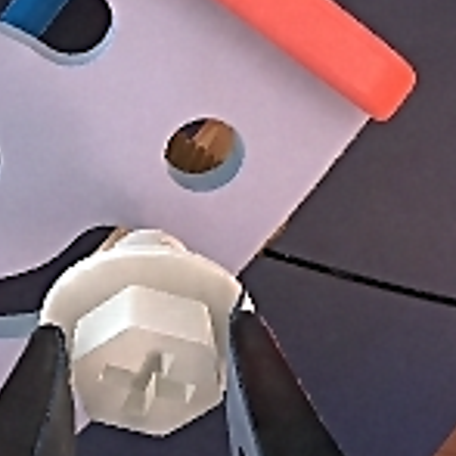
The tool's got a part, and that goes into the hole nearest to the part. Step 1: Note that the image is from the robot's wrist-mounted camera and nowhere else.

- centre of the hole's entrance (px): (204, 156)
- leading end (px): (147, 255)
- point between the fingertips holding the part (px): (148, 343)
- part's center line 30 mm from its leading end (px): (145, 352)
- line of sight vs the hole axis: 24°
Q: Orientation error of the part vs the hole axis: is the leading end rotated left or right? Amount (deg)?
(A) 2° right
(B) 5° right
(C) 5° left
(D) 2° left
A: B
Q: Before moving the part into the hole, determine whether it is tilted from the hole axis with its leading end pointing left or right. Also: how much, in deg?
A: right, 5°
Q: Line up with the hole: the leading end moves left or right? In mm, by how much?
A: right, 15.4 mm
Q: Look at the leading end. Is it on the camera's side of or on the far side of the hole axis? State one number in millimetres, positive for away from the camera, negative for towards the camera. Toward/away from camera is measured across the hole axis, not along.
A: 13.3
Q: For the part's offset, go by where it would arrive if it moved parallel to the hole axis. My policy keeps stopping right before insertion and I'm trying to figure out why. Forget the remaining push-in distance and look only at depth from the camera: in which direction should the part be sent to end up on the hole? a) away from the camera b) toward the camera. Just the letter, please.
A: b
